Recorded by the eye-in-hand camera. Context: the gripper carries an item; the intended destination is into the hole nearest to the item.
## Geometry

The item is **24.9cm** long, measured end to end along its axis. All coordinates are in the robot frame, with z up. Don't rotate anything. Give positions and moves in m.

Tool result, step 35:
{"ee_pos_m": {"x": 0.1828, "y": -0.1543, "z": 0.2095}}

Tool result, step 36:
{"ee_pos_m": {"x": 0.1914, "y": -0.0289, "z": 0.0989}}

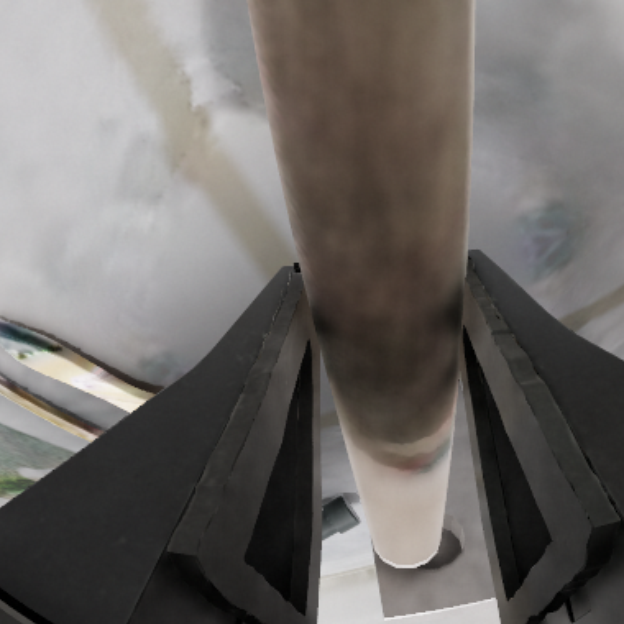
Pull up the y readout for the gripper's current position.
-0.0289 m
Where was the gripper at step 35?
{"x": 0.1828, "y": -0.1543, "z": 0.2095}
